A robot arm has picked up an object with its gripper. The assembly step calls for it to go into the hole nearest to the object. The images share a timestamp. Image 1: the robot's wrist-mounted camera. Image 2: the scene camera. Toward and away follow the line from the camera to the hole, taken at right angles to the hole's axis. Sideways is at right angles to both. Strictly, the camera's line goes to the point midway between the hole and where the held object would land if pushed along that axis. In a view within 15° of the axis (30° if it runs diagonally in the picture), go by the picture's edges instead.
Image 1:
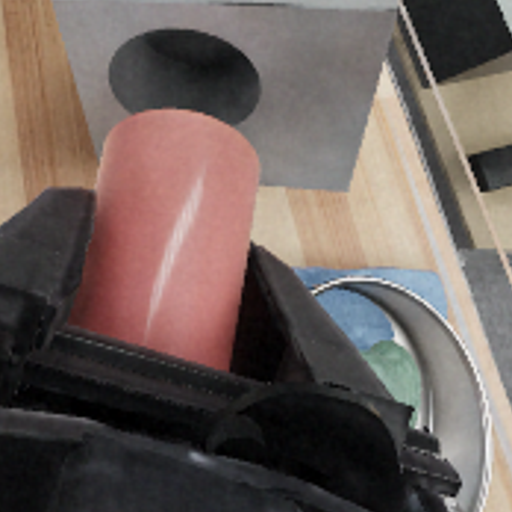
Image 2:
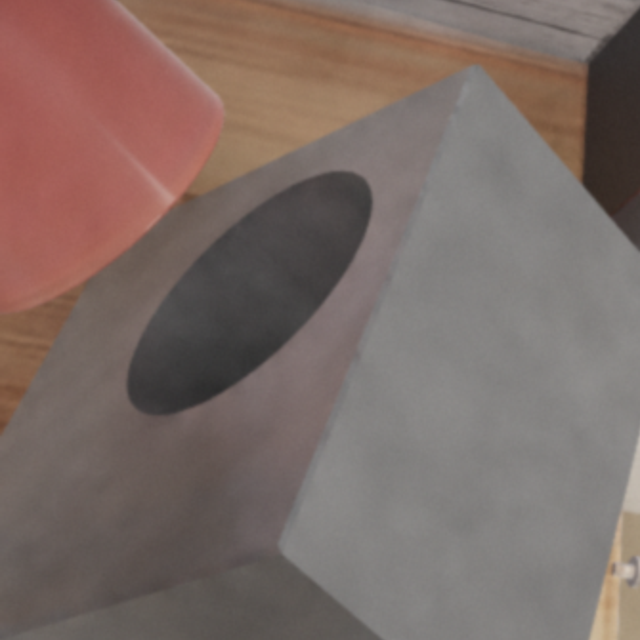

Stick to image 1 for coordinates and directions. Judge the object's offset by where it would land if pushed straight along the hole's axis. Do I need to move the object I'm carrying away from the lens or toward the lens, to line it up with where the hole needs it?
I need to move it toward the lens.
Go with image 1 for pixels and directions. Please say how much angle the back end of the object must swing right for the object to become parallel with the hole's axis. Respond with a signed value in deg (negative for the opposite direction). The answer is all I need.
1
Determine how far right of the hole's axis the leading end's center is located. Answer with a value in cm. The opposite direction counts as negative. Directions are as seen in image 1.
0.3
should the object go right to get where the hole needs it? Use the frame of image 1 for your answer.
no
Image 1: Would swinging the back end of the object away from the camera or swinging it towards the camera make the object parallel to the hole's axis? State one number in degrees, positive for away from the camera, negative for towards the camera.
4
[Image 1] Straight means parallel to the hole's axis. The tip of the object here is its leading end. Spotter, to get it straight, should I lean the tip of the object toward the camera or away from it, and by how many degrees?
Toward the camera, 4°
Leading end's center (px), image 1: (181, 163)
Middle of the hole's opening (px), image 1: (183, 86)
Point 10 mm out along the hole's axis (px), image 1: (179, 112)
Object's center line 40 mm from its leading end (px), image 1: (152, 318)
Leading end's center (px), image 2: (100, 199)
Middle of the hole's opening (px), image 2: (247, 288)
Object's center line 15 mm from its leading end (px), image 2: (23, 119)
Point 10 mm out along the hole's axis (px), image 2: (198, 242)
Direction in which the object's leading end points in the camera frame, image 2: [0.52, 0.66, 0.55]
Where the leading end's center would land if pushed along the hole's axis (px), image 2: (218, 309)
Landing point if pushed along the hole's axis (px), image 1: (191, 98)
